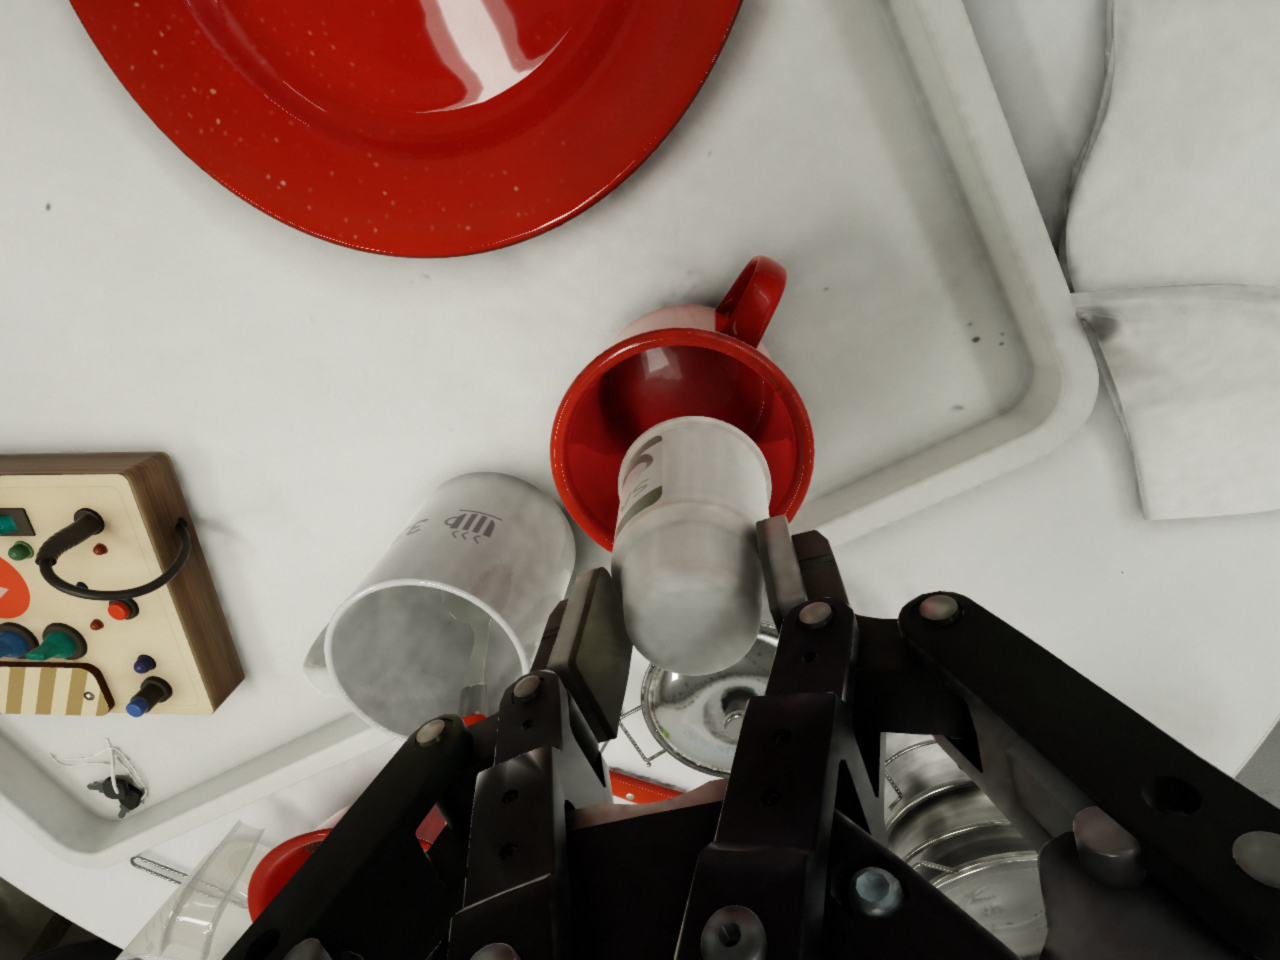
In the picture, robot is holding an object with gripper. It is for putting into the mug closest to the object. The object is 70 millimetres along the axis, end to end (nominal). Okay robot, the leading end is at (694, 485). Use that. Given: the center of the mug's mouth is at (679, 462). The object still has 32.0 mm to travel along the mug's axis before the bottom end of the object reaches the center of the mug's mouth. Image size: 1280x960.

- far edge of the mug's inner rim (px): (673, 565)
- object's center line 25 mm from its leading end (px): (693, 526)
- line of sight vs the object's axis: 25.8°
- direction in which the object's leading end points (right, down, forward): [0.08, -0.43, 0.90]
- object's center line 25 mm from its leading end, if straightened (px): (692, 523)
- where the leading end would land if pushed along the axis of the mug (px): (695, 447)

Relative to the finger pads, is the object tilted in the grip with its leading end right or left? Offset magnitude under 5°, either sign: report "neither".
neither

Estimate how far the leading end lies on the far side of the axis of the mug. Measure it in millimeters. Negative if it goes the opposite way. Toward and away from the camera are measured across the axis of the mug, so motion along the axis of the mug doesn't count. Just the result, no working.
-6

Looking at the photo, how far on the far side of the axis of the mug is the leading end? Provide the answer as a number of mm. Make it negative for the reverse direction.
-6

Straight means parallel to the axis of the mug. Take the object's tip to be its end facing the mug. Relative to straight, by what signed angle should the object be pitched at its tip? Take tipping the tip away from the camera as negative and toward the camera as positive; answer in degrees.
-1.7°

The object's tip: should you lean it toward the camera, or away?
away
